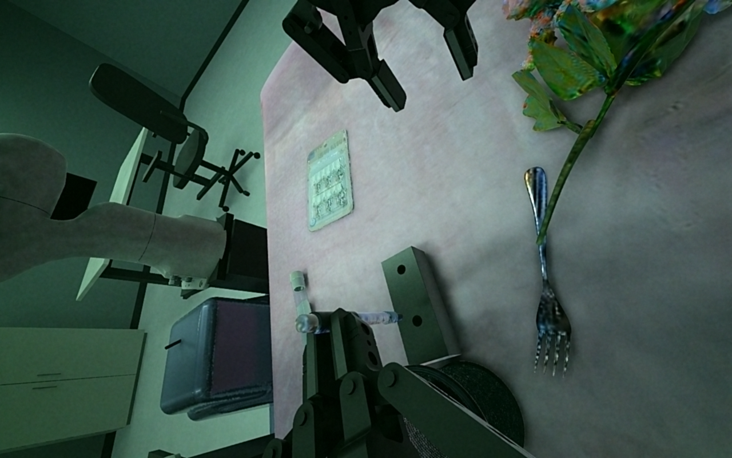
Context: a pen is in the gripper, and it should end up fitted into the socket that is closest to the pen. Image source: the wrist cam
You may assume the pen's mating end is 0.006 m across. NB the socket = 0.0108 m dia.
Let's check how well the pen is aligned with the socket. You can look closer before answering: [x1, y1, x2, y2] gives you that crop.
[350, 260, 450, 360]
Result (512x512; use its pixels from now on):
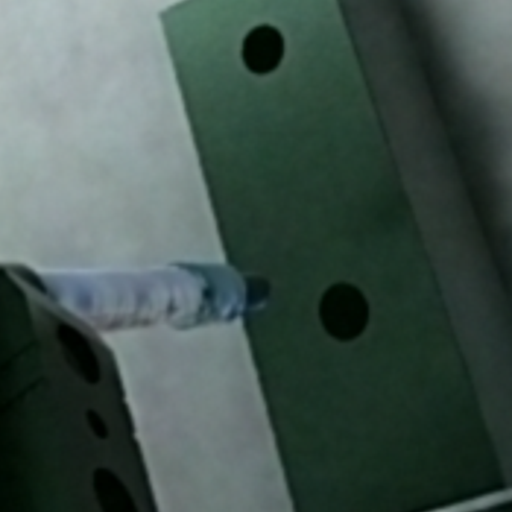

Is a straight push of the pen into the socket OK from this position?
No. Tilt the pen's tail end 3.1° up in the image and 13.8° away from the camera, pivoting on its leading end. Shift the pen 2.4 mm down in the image. Then push it straight in.

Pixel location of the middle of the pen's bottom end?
(257,290)

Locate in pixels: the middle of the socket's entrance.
(343,311)

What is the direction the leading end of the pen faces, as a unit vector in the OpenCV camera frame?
[0.44, 0.25, 0.86]

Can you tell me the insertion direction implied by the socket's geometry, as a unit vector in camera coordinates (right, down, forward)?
[0.63, 0.28, 0.72]

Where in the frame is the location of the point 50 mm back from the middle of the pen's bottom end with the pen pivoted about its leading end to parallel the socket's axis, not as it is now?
(78,273)

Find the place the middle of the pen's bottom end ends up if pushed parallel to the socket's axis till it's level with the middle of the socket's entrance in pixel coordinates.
(341,298)
